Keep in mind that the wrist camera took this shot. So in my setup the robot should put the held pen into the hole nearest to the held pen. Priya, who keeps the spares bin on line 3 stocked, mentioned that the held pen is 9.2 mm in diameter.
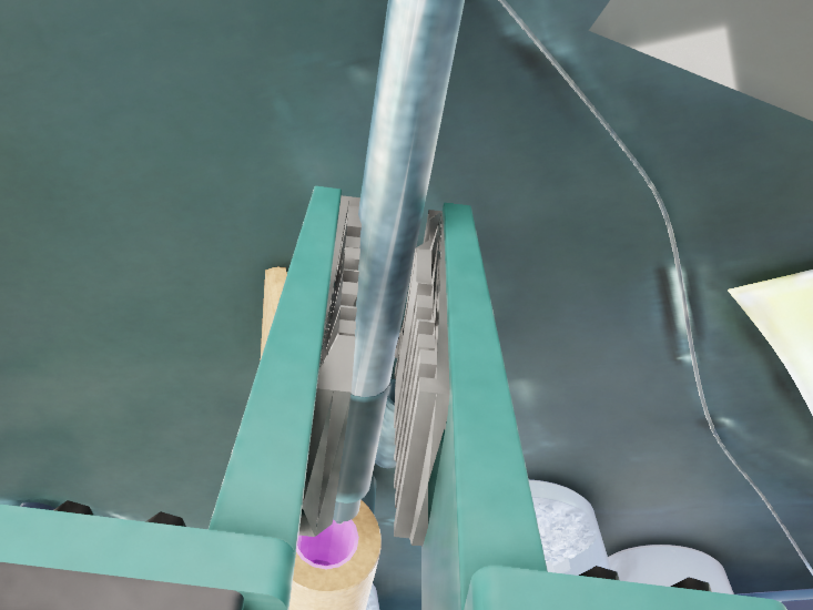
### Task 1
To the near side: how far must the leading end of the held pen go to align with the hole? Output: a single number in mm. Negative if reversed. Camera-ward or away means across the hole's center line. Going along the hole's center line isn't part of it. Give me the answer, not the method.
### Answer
0.6
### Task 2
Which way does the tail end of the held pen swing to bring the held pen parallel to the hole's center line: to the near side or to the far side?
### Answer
Near side
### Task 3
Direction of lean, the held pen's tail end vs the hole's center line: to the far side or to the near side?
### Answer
Far side
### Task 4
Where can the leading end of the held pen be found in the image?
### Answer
[338, 521]
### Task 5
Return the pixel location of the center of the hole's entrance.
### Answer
[325, 537]
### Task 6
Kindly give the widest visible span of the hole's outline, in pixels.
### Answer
60
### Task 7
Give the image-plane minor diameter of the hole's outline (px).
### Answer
55
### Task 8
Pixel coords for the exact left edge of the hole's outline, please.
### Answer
[296, 531]
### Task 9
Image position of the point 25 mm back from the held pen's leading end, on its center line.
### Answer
[351, 446]
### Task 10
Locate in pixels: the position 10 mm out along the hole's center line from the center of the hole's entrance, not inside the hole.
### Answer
[329, 513]
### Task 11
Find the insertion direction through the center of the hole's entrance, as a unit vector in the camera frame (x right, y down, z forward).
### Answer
[-0.09, 0.67, 0.74]
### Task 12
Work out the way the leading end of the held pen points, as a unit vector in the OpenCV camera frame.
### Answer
[-0.10, 0.72, 0.68]
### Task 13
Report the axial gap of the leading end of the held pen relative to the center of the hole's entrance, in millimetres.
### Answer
6.3
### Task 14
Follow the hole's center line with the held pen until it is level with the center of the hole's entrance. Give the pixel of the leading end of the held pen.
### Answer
[336, 536]
